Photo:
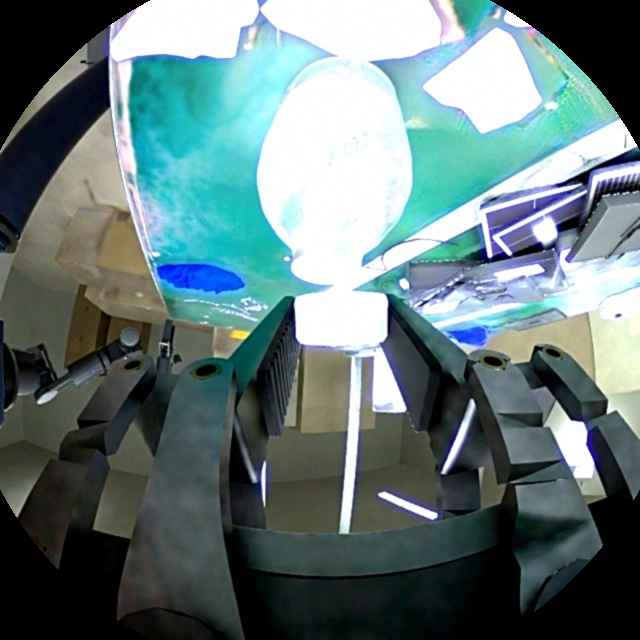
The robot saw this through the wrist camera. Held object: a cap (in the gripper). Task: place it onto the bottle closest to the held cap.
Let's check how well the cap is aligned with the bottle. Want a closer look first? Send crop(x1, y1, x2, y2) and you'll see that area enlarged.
crop(250, 220, 430, 400)
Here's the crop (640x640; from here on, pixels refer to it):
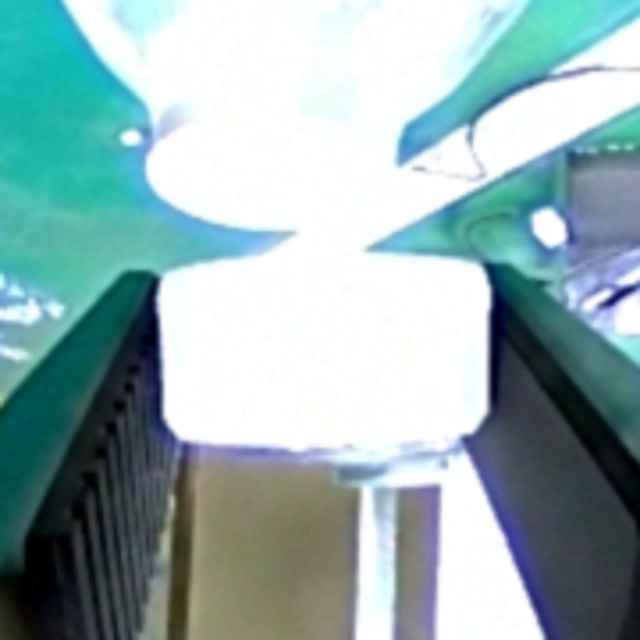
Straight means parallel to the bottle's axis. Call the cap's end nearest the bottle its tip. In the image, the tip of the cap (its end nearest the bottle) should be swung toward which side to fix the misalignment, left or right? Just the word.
right
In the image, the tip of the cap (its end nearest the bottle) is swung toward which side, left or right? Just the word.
left
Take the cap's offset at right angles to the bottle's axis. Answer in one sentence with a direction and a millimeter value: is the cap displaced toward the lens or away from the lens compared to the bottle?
It is displaced 6 mm toward the lens.
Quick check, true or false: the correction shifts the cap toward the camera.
False
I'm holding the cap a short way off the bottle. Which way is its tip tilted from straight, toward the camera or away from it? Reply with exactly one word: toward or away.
toward
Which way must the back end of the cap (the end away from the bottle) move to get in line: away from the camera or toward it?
Toward it
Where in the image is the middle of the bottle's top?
(271, 178)
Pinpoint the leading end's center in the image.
(322, 276)
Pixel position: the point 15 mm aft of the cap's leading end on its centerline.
(325, 414)
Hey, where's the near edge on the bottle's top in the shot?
(270, 115)
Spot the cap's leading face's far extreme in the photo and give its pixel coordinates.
(315, 293)
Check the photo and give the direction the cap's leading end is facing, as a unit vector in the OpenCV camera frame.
[-0.02, -1.00, 0.03]
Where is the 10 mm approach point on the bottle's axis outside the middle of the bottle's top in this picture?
(268, 254)
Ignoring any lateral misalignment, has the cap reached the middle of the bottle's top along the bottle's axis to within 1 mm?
no
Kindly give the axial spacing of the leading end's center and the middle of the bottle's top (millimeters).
15 mm
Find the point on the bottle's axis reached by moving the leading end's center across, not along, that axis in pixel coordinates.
(266, 292)
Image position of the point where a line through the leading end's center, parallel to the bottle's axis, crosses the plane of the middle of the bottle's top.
(326, 158)
